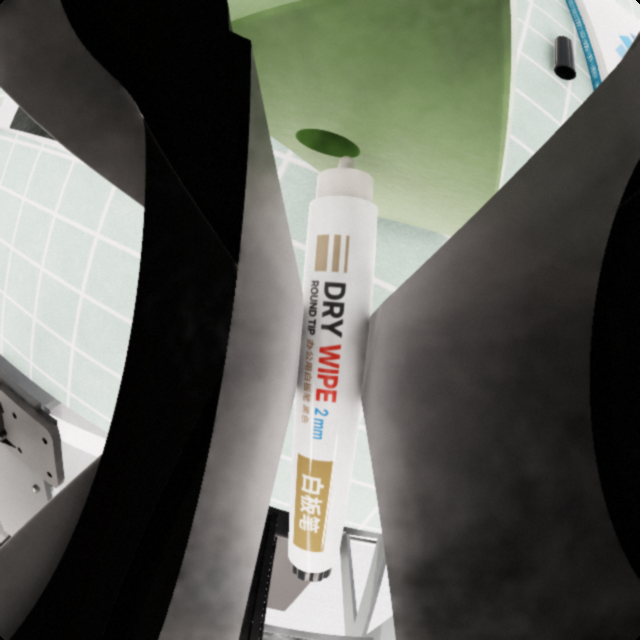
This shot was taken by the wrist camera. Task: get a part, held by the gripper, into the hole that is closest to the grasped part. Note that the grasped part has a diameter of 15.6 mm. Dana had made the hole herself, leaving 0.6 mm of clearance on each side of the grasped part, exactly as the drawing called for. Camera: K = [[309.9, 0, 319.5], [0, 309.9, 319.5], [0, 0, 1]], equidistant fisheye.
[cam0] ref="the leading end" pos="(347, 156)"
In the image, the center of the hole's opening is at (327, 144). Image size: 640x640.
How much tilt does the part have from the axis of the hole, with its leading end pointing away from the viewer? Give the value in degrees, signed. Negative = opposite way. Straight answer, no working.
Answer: 9
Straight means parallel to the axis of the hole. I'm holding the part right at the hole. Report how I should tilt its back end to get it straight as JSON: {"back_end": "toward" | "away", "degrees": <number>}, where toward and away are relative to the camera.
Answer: {"back_end": "away", "degrees": 9}
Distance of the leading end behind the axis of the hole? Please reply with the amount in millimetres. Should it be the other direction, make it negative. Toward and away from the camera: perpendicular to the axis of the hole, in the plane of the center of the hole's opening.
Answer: -2.7
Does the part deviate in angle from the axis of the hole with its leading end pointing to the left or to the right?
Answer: Left
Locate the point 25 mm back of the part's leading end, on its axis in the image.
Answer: (340, 256)
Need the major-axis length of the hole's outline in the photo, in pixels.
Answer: 67
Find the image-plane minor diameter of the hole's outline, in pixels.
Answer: 23
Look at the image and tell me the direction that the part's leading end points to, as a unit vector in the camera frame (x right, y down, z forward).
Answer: [0.08, -1.00, -0.06]
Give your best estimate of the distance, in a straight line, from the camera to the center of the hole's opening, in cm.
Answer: 8.1 cm
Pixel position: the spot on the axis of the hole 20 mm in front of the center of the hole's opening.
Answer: (304, 217)
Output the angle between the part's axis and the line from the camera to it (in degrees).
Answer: 63
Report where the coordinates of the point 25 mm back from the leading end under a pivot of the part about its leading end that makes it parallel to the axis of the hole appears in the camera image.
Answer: (317, 253)
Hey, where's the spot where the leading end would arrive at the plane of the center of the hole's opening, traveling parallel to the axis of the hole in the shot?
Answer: (350, 147)
